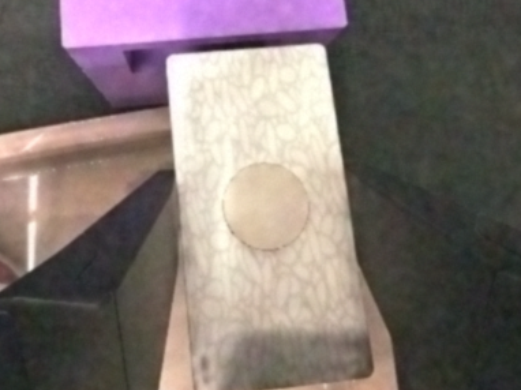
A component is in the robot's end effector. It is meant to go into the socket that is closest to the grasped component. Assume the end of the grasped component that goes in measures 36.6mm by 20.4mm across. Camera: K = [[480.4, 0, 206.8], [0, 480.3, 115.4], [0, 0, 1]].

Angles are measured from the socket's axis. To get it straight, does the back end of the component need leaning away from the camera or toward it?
Away from the camera
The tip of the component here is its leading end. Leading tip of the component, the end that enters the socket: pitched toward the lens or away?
Away
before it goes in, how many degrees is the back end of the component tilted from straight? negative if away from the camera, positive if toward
+3°
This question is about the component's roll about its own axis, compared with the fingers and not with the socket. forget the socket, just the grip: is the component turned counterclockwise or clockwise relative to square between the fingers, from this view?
clockwise
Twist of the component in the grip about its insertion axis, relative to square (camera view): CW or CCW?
CW
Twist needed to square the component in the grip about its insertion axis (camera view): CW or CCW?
CCW
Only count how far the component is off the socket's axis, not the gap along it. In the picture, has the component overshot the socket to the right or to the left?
It has overshot to the right.
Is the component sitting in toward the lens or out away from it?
in
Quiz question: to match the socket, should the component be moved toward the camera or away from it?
Away from it
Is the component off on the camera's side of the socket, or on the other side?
the camera's side
